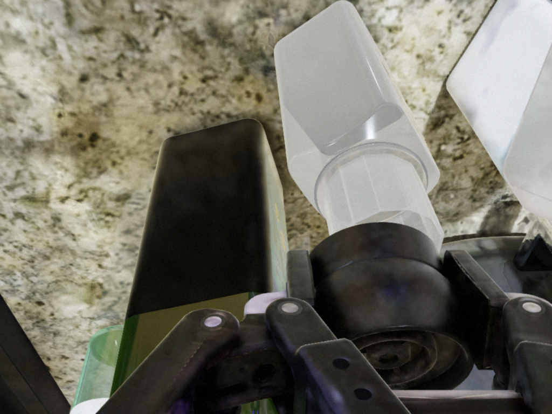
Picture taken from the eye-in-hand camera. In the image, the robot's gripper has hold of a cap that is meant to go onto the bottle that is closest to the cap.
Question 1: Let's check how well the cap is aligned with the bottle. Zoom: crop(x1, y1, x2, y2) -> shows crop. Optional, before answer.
crop(230, 120, 510, 400)
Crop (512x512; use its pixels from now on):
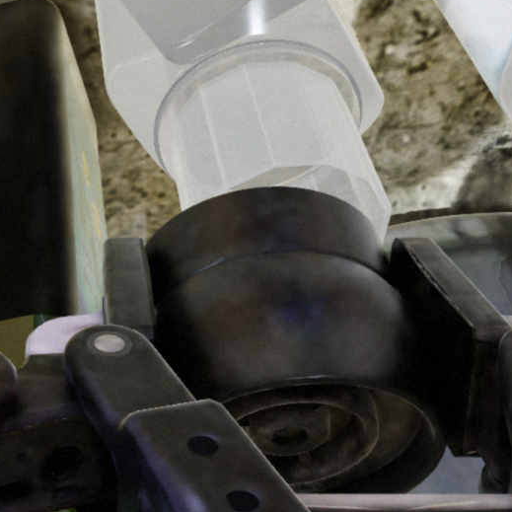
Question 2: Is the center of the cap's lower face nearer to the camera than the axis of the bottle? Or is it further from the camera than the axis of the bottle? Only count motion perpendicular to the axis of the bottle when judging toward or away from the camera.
nearer
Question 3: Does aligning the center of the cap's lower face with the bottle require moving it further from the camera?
yes
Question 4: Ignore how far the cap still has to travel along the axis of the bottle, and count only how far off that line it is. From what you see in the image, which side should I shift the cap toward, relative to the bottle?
The right
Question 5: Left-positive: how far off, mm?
8.2 mm
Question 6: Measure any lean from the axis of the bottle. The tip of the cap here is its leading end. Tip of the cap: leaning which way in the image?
Right
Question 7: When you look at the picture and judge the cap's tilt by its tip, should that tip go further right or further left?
The tip should go further left.
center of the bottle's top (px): (289, 233)
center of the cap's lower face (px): (257, 273)
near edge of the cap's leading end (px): (231, 190)
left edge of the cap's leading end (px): (138, 298)
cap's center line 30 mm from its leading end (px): (285, 411)
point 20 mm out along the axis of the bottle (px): (313, 310)
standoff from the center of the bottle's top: 12.9 mm
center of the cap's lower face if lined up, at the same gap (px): (304, 282)
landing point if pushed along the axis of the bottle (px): (244, 224)
